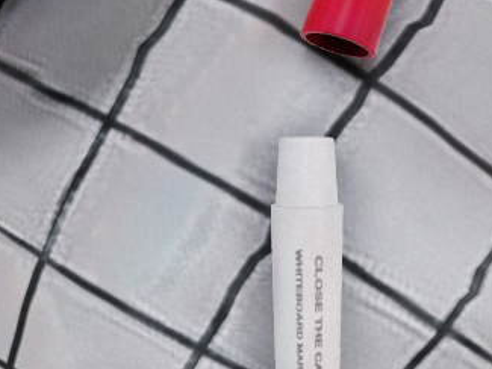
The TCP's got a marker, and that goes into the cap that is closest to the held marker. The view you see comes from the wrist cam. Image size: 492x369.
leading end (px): (306, 137)
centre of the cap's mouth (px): (337, 45)
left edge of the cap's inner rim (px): (305, 36)
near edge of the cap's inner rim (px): (339, 37)
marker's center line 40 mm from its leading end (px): (307, 321)
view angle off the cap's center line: 76°
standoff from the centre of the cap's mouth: 21.1 mm
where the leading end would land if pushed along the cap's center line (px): (336, 44)
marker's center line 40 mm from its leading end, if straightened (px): (255, 314)
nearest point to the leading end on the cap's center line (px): (307, 137)
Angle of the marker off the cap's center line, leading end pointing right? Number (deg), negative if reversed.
-17
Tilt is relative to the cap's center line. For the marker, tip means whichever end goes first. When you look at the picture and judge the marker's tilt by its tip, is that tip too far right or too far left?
The tip is too far left.
